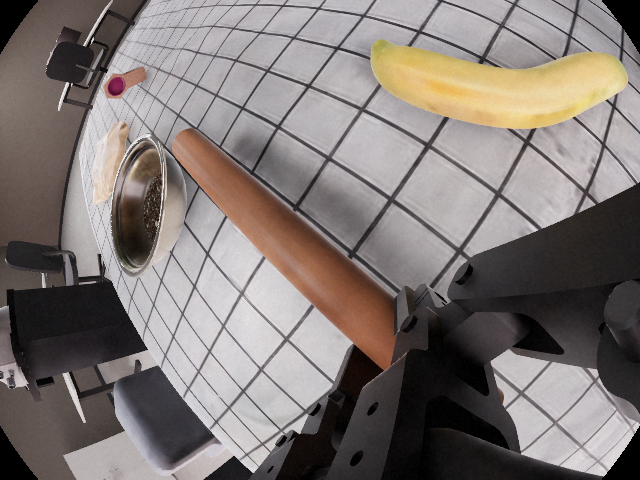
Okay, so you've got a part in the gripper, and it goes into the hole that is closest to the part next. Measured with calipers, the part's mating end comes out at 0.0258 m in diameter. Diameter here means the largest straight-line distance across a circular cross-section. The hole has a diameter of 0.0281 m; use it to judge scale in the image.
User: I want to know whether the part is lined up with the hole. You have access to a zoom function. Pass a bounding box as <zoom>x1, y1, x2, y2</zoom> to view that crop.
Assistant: <zoom>30, 0, 270, 240</zoom>
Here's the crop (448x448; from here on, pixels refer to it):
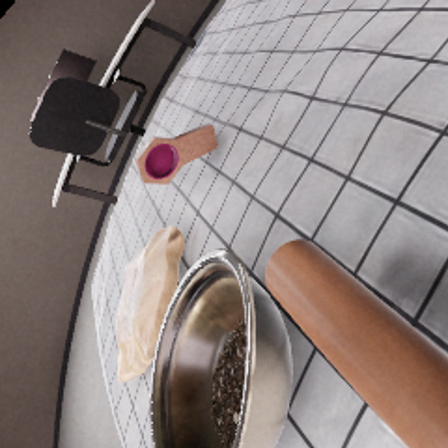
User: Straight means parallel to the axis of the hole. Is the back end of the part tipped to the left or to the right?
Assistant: left
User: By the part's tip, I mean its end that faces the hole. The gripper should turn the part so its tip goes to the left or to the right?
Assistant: So the tip goes to the left.
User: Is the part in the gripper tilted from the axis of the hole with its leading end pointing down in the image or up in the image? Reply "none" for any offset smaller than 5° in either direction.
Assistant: none
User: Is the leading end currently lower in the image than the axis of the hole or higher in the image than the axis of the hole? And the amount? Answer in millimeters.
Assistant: Lower, 12.7 mm
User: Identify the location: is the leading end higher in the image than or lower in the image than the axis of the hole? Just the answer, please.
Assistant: Lower
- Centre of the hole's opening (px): [161, 161]
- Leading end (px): [293, 269]
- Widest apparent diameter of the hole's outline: 35 px
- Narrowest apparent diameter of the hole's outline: 29 px
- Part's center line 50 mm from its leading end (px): [350, 324]
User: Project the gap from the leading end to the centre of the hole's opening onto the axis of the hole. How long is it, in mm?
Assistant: Can't tell exactly when looking along the axis: probably 243 to 289 mm. A look from the side would settle it.
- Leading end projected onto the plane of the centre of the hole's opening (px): [167, 173]
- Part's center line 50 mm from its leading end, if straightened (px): [357, 317]
